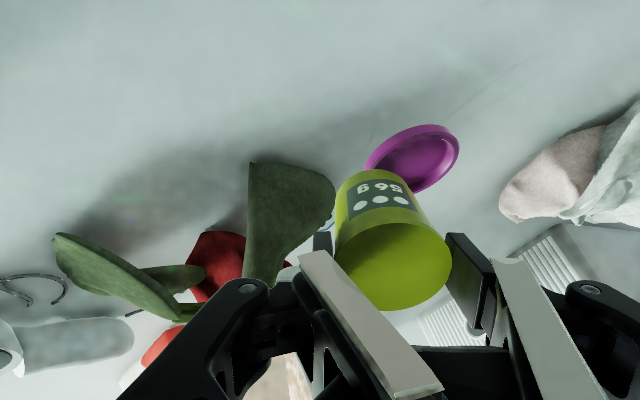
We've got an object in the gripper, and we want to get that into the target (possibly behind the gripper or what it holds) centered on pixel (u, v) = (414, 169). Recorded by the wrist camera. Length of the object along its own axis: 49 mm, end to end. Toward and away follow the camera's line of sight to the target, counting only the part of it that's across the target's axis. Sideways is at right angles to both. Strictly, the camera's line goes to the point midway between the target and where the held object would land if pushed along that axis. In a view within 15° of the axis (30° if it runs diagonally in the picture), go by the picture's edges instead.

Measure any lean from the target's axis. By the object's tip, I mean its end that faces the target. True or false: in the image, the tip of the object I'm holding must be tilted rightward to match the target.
False

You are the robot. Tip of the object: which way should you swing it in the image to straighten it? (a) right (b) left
b

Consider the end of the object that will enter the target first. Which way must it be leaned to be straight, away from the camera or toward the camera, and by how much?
Toward the camera, 26°

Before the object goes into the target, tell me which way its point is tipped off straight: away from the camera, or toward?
Away

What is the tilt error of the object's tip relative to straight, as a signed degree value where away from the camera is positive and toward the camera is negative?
+26°

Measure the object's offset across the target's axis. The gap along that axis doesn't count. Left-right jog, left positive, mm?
-25.1 mm
